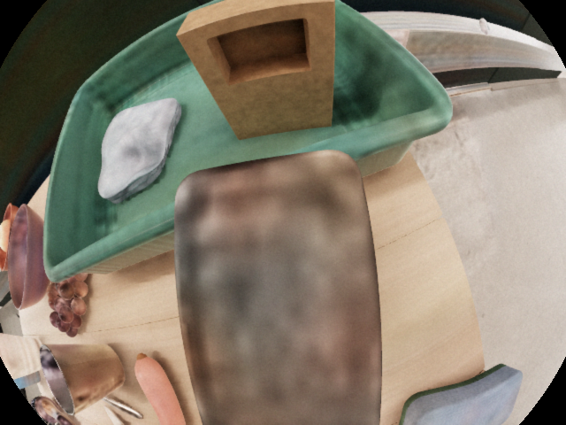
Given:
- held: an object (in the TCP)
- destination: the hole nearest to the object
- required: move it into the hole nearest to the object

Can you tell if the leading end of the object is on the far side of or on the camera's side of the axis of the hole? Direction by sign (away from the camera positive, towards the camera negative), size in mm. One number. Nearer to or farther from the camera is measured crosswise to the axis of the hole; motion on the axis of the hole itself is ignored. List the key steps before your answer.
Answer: Leading end at (270, 180), hole at (262, 53)
Gap along the axis ≈ 80.1 mm
Pushed straight in, it lands at (262, 46)
Its miss has a component of 6.4 px towards the camera
Scale that way ≈ 1.45 px/mm
Offset = 6.4 / 1.45 = 4.4 mm
=> -4.4
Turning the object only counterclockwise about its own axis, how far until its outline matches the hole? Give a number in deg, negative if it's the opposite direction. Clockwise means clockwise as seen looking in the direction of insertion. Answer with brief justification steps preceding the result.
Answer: Across its leading end, its midline runs from (208, 190) to (336, 171)
Matched to the hole, that would run from (209, 191) to (336, 171)
So it's rolled about 2° clockwise
=> 2
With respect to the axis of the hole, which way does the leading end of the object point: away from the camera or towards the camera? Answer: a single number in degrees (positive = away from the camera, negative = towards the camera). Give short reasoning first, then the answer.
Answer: If it were straight, the object would be seen about 66° from end-on
It's seen about 66° from end-on
Its tail end leans 66 - 66 = 0°
=> 0
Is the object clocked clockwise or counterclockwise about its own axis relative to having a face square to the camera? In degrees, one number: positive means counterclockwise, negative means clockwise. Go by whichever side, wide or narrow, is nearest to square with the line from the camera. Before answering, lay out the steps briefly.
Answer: Across its leading end, its midline runs from (208, 190) to (336, 171)
Square to the camera, that would run from (205, 187) to (335, 175)
So it's rolled about 8° counterclockwise
=> 8
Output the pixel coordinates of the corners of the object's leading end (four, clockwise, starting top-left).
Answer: (183, 170), (343, 144), (332, 190), (225, 204)
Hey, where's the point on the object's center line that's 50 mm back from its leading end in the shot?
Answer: (285, 339)
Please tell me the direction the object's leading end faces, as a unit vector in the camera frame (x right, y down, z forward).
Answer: [-0.10, -0.96, 0.26]
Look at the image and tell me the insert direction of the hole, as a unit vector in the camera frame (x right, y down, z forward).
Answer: [-0.08, -0.96, 0.27]
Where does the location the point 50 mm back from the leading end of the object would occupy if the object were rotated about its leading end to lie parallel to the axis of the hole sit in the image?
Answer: (282, 340)
